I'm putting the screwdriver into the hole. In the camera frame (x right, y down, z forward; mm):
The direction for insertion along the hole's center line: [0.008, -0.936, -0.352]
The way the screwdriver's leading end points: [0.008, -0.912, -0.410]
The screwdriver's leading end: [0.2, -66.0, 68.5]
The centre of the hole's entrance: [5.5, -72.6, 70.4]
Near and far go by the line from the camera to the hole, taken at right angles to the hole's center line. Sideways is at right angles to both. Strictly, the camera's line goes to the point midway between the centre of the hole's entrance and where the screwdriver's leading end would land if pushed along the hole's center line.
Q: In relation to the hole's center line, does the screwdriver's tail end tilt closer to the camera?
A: No
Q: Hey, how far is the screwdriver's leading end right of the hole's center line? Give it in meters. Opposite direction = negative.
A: -0.0051
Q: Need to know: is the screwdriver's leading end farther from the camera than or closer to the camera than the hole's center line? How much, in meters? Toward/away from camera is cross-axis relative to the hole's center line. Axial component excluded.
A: 0.0043 m closer
